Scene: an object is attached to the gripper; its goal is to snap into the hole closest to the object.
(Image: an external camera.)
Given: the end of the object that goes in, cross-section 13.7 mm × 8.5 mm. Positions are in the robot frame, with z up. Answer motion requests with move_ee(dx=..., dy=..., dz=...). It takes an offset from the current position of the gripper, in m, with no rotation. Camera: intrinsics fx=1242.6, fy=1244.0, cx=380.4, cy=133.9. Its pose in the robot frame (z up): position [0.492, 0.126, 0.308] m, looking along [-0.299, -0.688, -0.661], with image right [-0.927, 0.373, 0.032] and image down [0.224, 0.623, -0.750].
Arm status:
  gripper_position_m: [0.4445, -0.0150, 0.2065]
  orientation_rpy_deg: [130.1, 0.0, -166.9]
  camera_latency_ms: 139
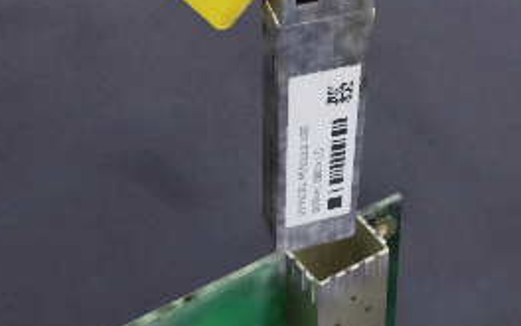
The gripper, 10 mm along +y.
move_ee(dx=0.0000, dy=0.0100, dz=0.0000)
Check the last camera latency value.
139 ms
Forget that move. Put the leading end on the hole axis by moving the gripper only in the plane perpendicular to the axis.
move_ee(dx=-0.0051, dy=0.0003, dz=0.0000)
